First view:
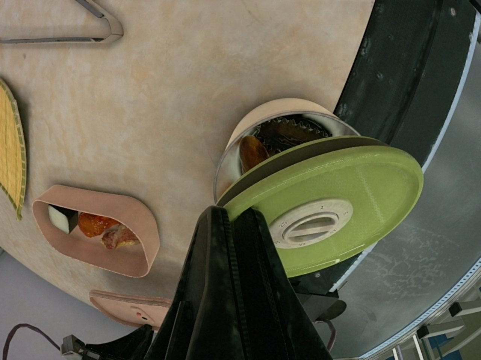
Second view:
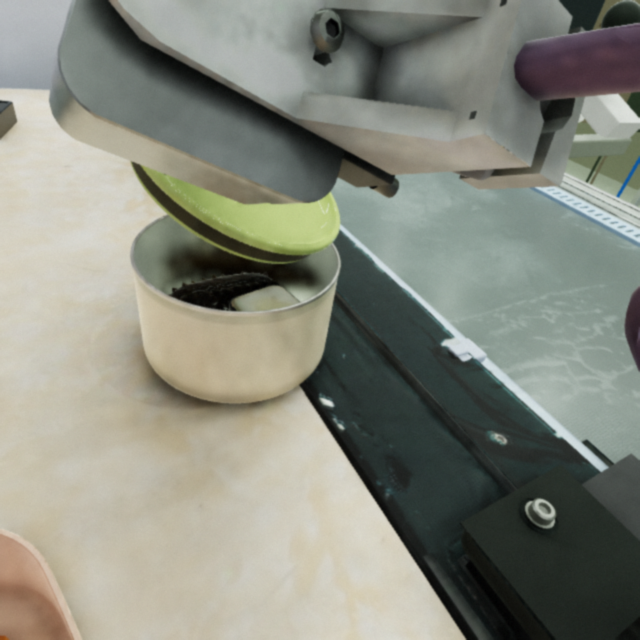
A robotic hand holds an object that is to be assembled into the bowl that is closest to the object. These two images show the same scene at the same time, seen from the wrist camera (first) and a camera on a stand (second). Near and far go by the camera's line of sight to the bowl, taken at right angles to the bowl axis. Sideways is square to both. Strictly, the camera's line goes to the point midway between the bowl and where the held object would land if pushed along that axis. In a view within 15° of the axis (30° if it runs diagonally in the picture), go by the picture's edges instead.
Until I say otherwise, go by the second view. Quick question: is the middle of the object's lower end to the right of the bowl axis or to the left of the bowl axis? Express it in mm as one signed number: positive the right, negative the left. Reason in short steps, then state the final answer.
Leading end at x=232, y=189, bowl at x=239, y=251
Gap along the axis ≈ 32.6 mm
Pushed straight in, it lands at x=230, y=243
Its miss has a component of 9.0 px to the left
Scale that way ≈ 1.8 px/mm
Offset = 9.0 / 1.8 = 5.0 mm
So: -5.0

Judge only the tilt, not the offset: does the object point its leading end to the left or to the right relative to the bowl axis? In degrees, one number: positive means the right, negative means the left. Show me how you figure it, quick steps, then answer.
Leading end at x=232, y=189
10 mm back along its center line: x=241, y=174
If it were straight, that would be at x=233, y=171
The difference has a component of 7.8 px to the right
At about 1.98 px/mm, that's 7.8 / 1.98 = 3.9 mm
Its rear end leans asin(3.9 / 10) = 23° that way, so its leading end points to the left
So: -23

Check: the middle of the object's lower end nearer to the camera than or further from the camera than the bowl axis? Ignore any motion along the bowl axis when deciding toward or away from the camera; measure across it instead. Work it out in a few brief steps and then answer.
The second view: leading end at x=232, y=189, bowl at x=239, y=251
The first view: leading end at x=311, y=214, bowl at x=298, y=196
Let g be the gap along the axis, d the offset away from the second view's camera, and s the offset to the right in the second view
s ≈ -5.0 mm
In the second view it looks 32.1 mm out along the axis: 0.86 g + 0.51 d + 0.01 s = 32.1
In the first view it looks 4.4 mm across the axis (right is positive): 0.86 d + 0.5 s = 4.4
Solving: g = 32.6 mm, d = 8.0 mm
So: Further

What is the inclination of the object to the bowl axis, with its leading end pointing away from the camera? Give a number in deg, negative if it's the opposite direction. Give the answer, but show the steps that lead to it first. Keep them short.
Leading end at x=232, y=189
10 mm back along its center line: x=241, y=174
If it were straight, that would be at x=233, y=171
The difference has a component of 1.0 px nearer to the camera
At about 0.74 px/mm, that's 1.0 / 0.74 = 1.4 mm
Its rear end leans asin(1.4 / 10) = 8° that way, so its leading end points further from the camera
So: 8

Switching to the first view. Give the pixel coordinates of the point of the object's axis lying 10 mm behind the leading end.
x=317, y=231

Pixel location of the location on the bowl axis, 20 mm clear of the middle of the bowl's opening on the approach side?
x=303, y=214

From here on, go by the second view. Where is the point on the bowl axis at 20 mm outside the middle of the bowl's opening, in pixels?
x=241, y=218

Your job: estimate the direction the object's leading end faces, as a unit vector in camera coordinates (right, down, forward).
[-0.54, 0.61, 0.58]

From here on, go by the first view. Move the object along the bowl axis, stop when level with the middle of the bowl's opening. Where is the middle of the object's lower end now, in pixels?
x=302, y=184

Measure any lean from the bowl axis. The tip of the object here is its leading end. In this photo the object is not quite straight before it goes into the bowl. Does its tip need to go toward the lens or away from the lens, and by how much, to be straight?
Away from the lens, 24°

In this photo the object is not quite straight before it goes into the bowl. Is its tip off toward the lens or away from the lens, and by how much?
Toward the lens, 24°
